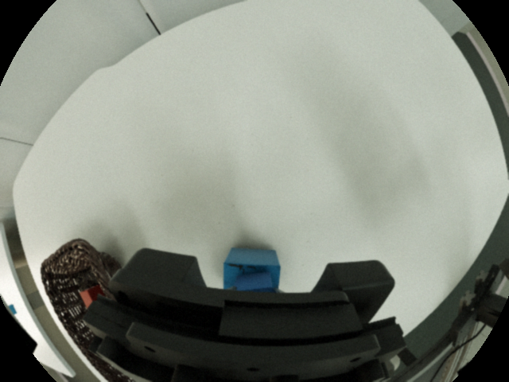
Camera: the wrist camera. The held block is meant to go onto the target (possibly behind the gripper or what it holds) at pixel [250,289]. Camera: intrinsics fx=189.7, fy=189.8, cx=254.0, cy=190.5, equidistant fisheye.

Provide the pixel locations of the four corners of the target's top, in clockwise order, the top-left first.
(223, 262), (281, 266), (275, 312), (223, 308)

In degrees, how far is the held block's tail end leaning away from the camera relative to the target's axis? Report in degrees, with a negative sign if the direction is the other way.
1

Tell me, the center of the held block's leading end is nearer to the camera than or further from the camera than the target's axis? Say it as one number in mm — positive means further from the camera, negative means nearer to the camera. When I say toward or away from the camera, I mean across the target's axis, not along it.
-2

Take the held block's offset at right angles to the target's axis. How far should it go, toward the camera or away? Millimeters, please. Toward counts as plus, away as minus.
-2 mm

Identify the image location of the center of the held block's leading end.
(255, 287)

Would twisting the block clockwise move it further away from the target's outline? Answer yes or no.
No

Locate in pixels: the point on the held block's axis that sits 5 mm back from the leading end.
(255, 290)

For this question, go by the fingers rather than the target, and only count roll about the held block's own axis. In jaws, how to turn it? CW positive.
+12°

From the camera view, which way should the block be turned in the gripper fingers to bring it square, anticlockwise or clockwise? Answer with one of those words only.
clockwise

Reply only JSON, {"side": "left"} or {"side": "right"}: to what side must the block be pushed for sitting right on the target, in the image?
{"side": "left"}

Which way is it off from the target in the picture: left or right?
Right

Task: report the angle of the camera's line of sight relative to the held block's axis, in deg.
29°

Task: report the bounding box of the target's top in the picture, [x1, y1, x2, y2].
[223, 262, 281, 312]

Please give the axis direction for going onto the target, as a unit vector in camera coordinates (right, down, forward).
[0.02, 0.01, 1.00]

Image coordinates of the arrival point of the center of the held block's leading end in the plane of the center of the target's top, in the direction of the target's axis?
(255, 287)

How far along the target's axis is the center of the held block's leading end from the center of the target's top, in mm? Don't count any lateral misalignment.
0 mm

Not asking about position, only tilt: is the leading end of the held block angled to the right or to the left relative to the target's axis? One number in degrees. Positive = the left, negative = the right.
0

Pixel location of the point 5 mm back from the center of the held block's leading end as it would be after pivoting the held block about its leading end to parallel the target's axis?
(255, 290)
